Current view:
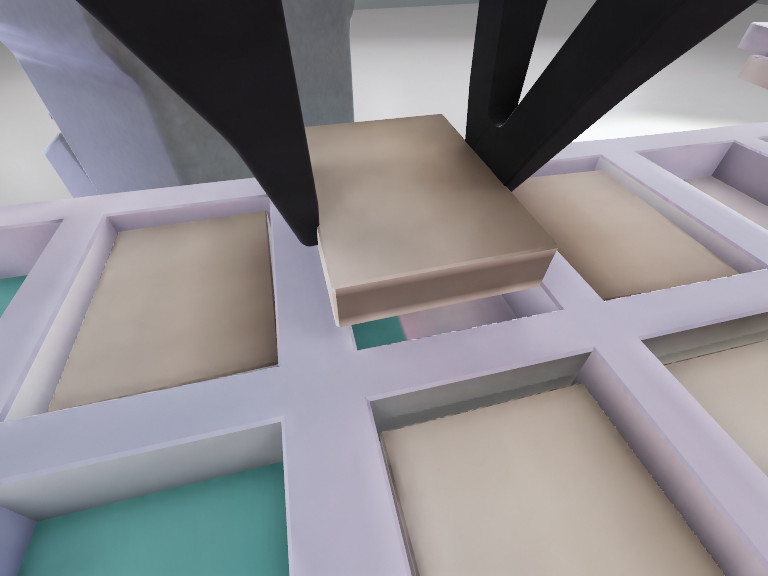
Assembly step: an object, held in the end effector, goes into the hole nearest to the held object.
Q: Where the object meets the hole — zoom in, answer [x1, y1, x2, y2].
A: [230, 0, 650, 420]
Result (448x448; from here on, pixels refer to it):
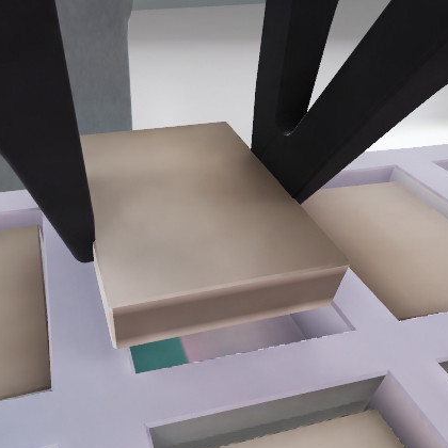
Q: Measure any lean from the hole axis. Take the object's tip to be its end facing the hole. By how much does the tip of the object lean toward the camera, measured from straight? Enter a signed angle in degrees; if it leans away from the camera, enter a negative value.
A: -3.3°
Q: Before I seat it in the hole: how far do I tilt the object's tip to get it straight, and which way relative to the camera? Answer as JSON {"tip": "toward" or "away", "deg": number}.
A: {"tip": "toward", "deg": 3.3}
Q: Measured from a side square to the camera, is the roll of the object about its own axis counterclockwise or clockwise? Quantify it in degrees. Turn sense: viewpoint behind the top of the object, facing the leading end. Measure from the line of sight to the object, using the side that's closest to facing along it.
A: Counterclockwise, 19.2°
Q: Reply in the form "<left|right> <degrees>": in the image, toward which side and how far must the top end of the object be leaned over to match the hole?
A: left 1.7
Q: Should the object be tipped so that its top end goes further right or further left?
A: left
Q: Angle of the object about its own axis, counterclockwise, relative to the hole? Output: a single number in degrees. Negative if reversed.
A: +1.4
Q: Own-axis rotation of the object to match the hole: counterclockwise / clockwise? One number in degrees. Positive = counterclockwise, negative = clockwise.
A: -1.4
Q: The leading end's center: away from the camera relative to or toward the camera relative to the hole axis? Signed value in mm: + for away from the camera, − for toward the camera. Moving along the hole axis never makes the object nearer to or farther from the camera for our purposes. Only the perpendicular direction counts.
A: -3
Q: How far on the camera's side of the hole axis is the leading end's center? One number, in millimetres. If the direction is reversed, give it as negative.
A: +3
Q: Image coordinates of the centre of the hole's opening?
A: [199, 254]
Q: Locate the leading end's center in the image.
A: [181, 231]
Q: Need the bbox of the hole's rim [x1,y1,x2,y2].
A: [93, 184, 354, 374]
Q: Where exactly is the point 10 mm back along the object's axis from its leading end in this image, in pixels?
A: [184, 187]
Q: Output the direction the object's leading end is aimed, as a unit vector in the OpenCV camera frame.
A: [-0.02, 0.67, 0.74]
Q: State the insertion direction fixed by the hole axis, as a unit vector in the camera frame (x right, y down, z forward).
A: [0.00, 0.72, 0.70]
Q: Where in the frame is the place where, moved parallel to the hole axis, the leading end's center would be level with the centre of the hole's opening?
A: [180, 260]
